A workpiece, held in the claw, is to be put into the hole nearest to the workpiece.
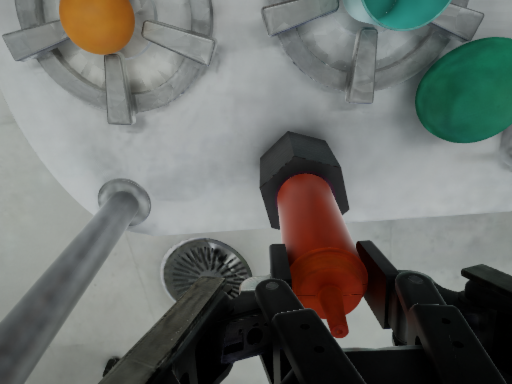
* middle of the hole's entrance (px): (305, 199)
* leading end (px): (304, 198)
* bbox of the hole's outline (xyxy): [277, 173, 333, 223]
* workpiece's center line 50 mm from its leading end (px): (315, 240)
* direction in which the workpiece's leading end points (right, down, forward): [0.01, -0.41, 0.91]
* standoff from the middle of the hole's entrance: 7 mm
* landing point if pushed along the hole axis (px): (303, 193)
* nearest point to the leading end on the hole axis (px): (306, 204)
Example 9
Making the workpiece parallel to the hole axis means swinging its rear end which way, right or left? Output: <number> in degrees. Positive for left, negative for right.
0
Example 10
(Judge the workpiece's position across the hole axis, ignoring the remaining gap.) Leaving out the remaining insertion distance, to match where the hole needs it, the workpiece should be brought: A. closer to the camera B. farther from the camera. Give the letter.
B
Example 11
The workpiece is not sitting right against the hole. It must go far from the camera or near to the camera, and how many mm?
Far from the camera, by 4 mm.
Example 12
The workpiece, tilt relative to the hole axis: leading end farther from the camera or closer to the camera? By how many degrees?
0°
